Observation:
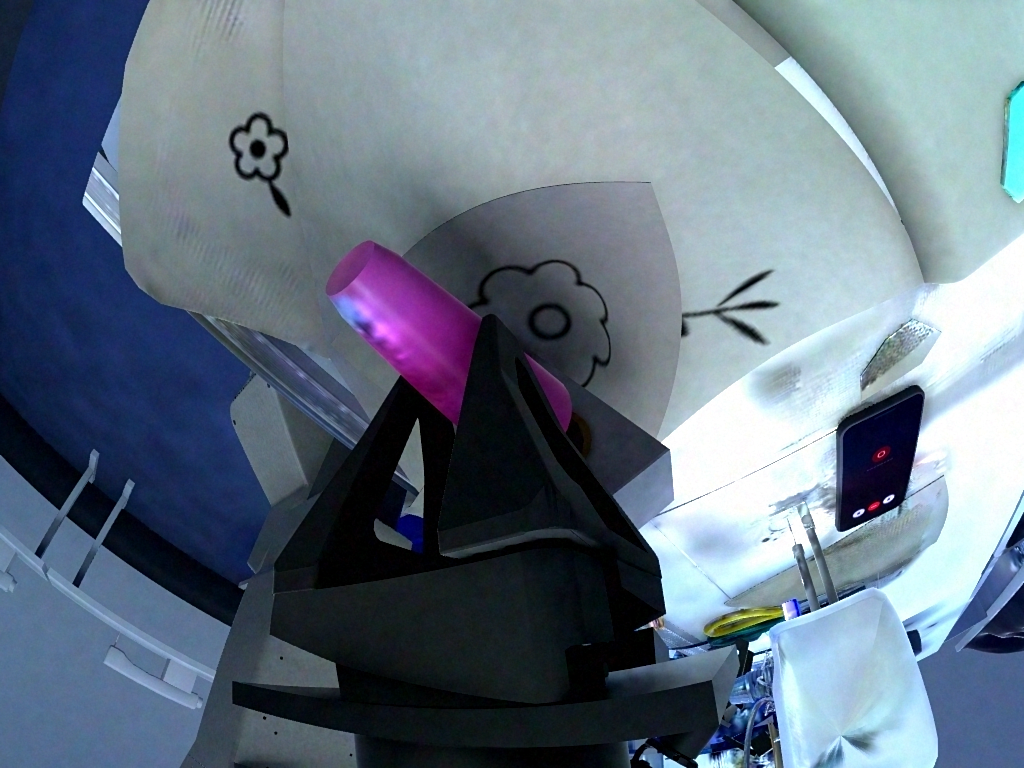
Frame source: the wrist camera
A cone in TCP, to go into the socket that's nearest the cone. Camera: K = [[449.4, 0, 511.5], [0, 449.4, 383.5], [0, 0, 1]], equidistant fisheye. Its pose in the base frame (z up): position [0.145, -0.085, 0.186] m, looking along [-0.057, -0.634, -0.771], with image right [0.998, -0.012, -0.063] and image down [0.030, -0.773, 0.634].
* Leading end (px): [525, 418]
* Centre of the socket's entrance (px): [535, 446]
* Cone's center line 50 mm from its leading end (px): [436, 343]
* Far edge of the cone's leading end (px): [508, 385]
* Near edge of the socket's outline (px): [549, 481]
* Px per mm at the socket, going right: 2.6
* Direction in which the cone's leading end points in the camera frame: [0.52, 0.48, 0.70]
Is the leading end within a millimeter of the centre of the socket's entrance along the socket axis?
No
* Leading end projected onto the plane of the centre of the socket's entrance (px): [539, 451]
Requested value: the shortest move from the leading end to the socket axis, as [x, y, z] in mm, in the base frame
[-1.4, -0.4, -2.7]
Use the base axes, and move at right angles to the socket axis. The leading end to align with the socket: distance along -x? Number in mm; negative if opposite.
+1
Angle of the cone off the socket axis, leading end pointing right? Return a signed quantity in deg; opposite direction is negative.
+17
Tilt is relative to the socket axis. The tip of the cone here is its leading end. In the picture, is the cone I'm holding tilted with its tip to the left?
No
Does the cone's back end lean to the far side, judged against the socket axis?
No
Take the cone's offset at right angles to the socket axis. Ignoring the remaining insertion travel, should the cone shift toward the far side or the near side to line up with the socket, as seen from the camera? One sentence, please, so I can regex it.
It should shift toward the far side.
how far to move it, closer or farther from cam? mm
farther, 3 mm
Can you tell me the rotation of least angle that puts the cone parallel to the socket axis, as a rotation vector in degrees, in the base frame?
[-15, -5, -13]
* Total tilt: 21 degrees
